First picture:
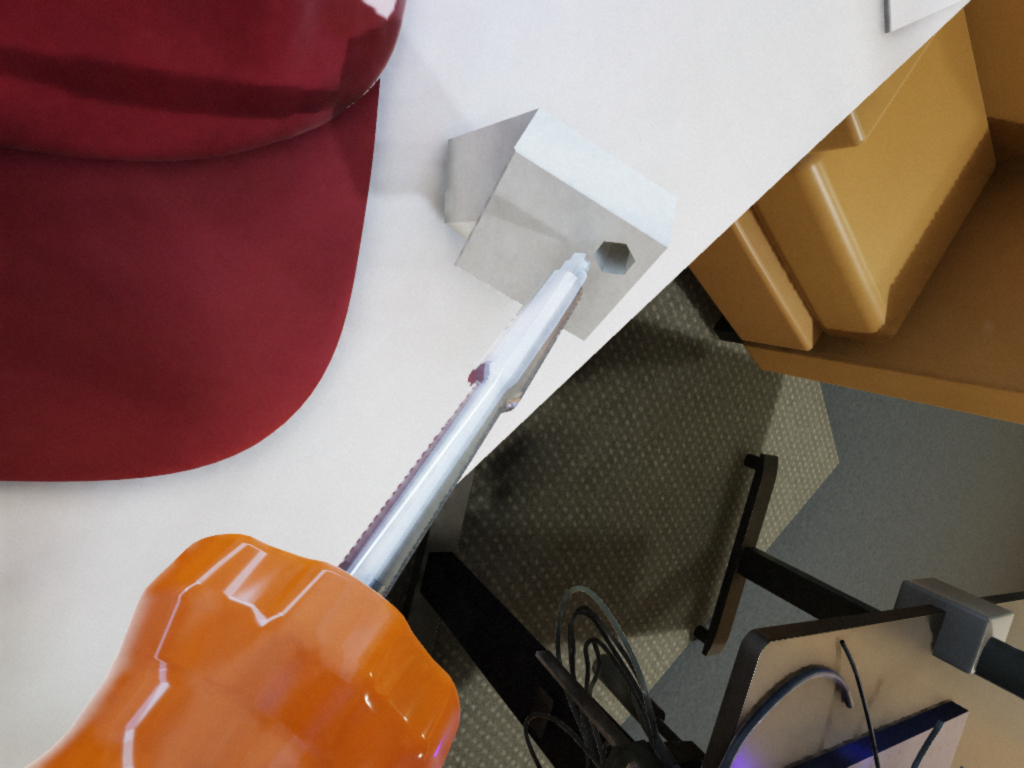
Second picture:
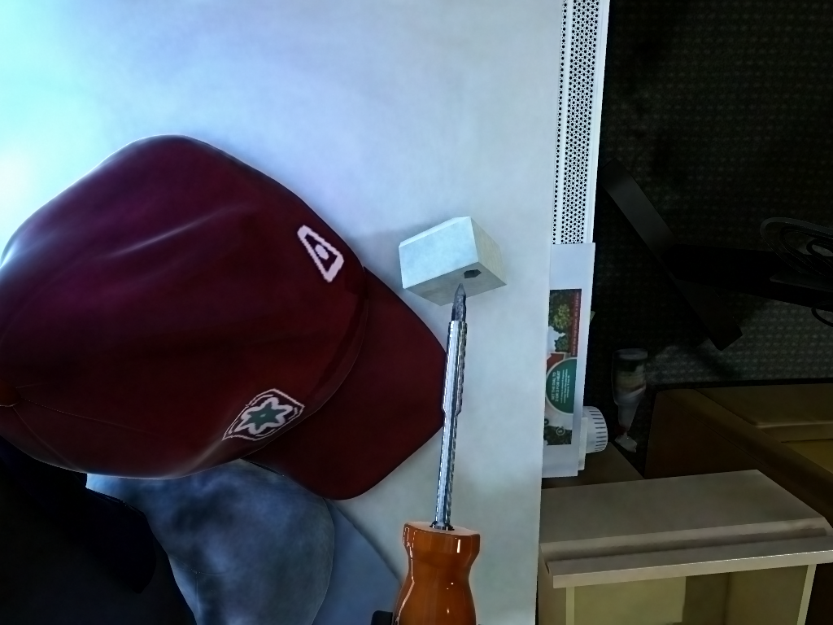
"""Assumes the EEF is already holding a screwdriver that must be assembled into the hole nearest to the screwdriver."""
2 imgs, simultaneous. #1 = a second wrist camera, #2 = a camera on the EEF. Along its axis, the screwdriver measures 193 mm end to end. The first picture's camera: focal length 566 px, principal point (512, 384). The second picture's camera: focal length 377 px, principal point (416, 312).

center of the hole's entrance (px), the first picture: (613, 258)
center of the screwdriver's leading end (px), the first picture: (585, 254)
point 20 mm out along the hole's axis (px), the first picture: (600, 308)
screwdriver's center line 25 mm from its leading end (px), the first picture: (557, 295)
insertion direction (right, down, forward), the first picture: [0.27, -0.70, 0.66]
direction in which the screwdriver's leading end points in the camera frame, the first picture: [0.34, -0.52, 0.79]
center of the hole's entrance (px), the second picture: (471, 274)
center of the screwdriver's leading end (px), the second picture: (461, 283)
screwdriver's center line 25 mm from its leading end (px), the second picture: (457, 330)
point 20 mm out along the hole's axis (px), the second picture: (477, 312)
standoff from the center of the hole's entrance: 2.5 mm
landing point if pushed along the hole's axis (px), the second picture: (460, 279)
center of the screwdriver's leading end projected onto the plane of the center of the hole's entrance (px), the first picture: (587, 249)
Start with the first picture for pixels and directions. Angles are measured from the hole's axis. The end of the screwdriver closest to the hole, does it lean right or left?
It leans right.
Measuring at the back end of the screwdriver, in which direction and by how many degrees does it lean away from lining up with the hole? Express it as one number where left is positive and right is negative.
+6°
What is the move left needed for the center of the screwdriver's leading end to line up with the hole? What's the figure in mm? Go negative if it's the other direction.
-6.8
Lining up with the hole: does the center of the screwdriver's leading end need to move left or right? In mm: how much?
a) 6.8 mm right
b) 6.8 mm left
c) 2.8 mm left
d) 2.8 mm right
a
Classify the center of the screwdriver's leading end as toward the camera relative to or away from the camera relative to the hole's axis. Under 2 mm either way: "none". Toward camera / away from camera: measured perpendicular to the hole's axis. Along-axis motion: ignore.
none
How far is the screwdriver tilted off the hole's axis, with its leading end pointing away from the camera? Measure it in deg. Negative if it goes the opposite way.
12
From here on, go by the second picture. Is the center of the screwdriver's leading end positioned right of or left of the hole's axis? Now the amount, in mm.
5.5 mm left
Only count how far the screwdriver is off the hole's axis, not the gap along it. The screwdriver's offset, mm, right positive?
-5.5 mm
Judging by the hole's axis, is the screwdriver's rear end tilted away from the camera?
no
